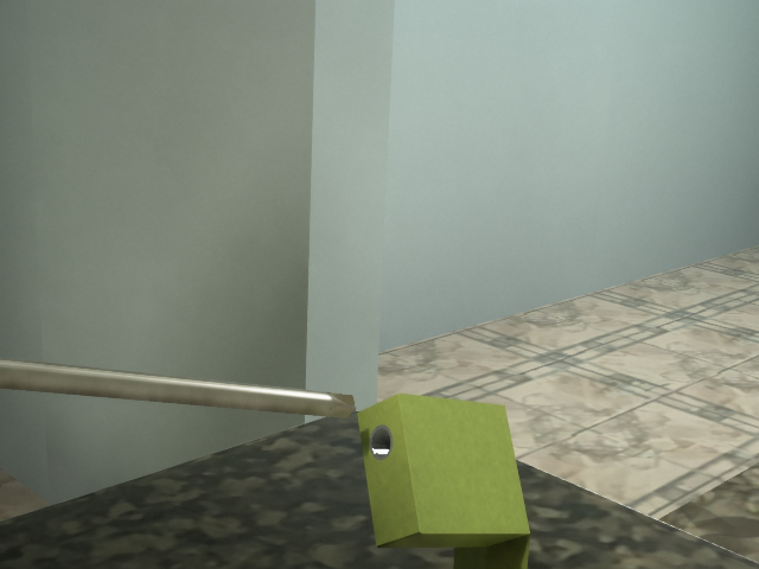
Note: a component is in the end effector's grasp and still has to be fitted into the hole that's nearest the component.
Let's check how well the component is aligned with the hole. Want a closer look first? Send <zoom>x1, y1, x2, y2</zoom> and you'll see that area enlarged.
<zoom>270, 310, 450, 490</zoom>
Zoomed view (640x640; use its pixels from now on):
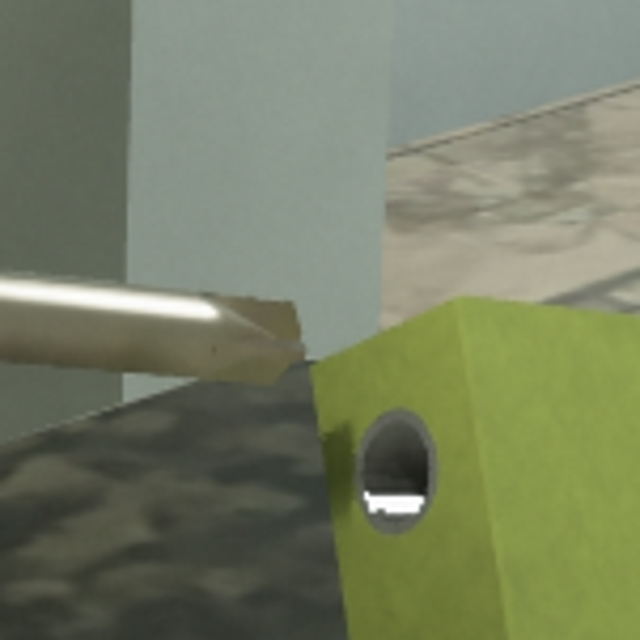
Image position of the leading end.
(295, 344)
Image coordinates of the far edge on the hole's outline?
(362, 468)
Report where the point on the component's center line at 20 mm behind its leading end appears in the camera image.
(54, 320)
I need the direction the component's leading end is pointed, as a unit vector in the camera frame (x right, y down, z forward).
[0.74, 0.15, 0.66]
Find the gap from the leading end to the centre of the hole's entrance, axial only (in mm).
7.5 mm
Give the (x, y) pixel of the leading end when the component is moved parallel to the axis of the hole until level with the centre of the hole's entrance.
(380, 352)
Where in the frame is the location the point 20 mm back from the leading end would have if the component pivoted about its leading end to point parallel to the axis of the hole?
(52, 319)
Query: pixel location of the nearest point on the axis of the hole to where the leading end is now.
(310, 465)
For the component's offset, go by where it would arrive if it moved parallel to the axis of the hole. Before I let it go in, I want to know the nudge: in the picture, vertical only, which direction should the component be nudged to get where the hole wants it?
Down
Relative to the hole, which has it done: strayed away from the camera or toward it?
away
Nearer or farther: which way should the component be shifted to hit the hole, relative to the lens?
Nearer
